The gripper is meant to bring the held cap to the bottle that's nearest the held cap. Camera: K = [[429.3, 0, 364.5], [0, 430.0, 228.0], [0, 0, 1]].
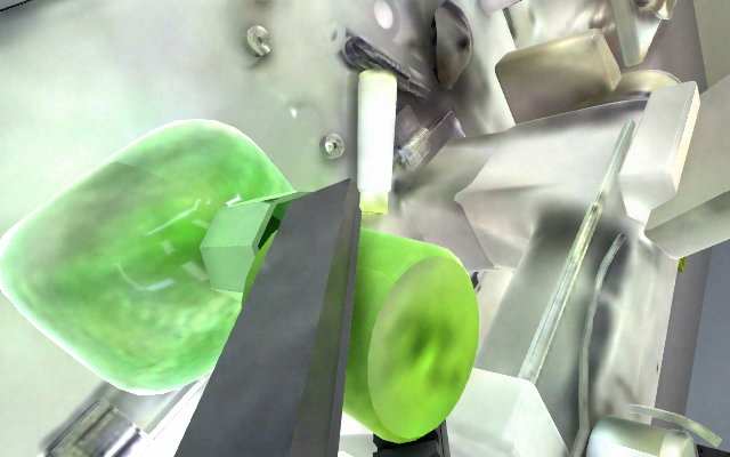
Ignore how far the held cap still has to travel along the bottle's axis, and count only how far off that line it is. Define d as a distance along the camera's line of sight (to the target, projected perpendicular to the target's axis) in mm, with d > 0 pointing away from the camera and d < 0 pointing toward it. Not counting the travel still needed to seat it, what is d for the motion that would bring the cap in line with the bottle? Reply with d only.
3

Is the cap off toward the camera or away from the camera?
toward the camera

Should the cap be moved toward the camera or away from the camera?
away from the camera

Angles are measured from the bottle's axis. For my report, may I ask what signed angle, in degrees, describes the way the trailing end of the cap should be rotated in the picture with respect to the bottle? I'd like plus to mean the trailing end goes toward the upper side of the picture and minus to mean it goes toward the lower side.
+6°

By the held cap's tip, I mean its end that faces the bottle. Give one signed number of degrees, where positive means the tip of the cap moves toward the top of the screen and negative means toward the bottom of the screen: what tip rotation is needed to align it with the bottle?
-6

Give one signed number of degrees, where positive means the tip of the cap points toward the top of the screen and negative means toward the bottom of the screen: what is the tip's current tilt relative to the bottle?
6

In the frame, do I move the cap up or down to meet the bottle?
up

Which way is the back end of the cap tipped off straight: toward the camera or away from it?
The back end is tipped away from the camera.

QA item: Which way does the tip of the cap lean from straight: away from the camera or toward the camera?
The tip leans 2° toward the camera.

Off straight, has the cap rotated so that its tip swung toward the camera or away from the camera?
Toward the camera
